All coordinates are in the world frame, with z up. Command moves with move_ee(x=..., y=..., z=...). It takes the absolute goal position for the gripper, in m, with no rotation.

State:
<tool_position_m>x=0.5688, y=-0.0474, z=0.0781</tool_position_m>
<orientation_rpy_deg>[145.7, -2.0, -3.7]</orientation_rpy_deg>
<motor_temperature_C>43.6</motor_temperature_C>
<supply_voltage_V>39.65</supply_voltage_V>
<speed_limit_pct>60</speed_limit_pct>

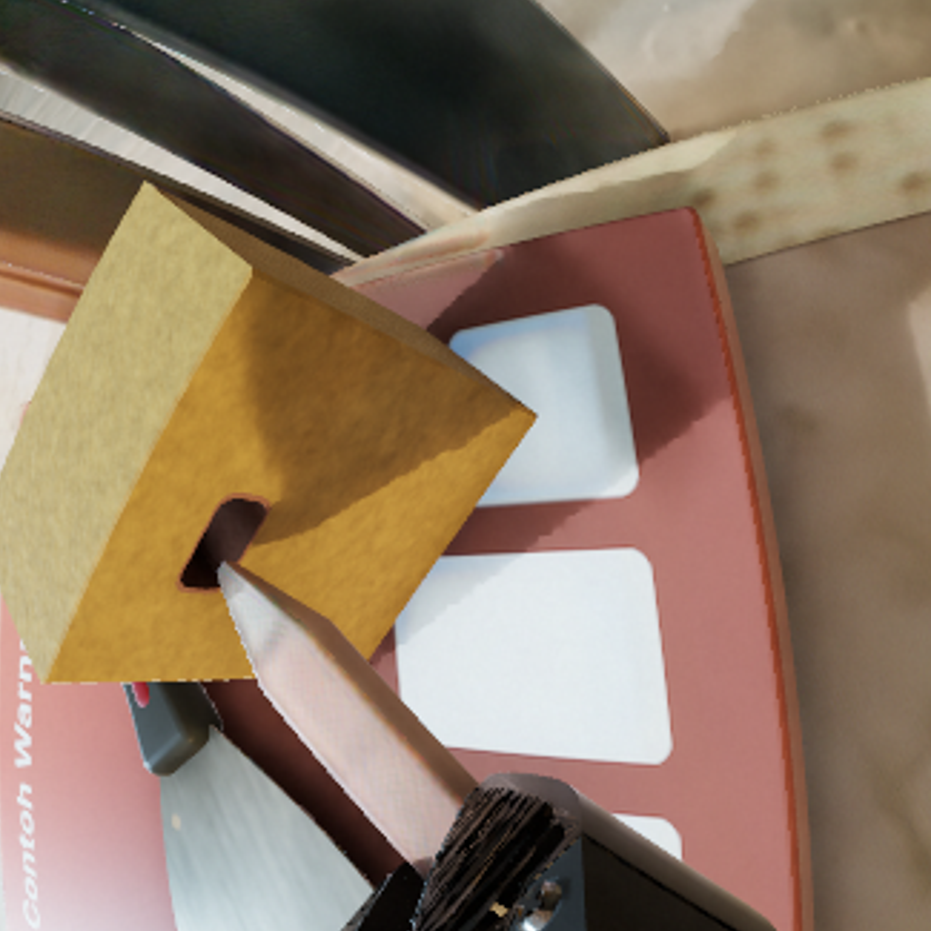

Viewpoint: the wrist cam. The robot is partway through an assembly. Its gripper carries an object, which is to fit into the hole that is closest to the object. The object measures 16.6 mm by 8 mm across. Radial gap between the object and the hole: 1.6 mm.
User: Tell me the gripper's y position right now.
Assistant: -0.0474
